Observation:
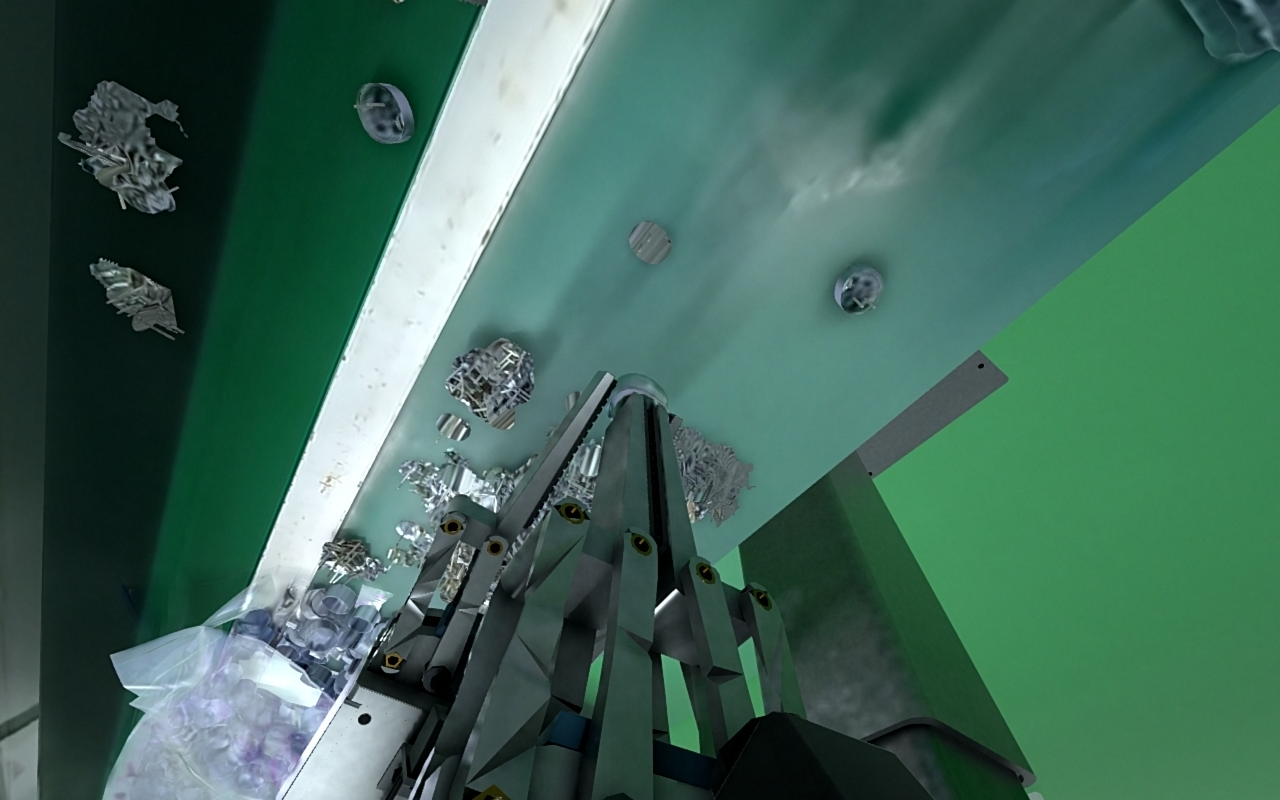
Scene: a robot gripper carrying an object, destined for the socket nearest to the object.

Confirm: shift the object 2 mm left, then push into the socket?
No. Tilt the object's tail end 4° left, pivoting on its leading end. Then make that move, and push it straight in.
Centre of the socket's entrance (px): (636, 412)
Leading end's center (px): (641, 414)
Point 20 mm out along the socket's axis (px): (633, 439)
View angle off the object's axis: 32°
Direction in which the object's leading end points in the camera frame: [-0.02, -0.50, 0.87]
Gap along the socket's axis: 2 mm
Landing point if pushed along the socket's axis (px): (641, 412)
